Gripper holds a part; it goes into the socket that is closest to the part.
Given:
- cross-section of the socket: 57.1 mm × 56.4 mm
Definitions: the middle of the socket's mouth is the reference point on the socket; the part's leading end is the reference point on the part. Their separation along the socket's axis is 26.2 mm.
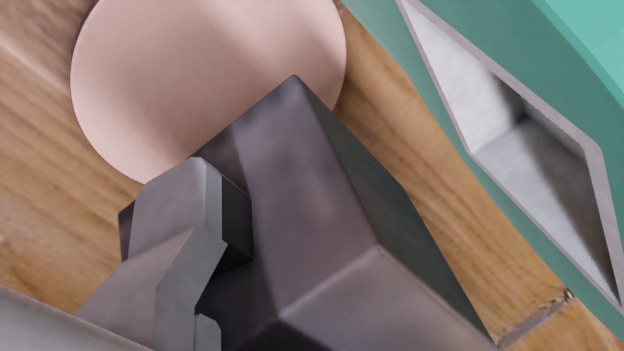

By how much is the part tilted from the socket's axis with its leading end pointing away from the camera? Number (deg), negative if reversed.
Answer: -9

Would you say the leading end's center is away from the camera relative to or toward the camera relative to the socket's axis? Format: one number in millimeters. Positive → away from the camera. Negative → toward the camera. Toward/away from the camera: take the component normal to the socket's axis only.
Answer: 3

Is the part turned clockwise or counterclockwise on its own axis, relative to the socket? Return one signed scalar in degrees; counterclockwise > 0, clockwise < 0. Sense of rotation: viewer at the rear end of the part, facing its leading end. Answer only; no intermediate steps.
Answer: 1
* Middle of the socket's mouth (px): [509, 150]
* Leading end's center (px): [395, 208]
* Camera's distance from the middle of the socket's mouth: 13.5 cm
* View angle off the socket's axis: 78°
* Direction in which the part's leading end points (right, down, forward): [0.78, -0.58, -0.22]
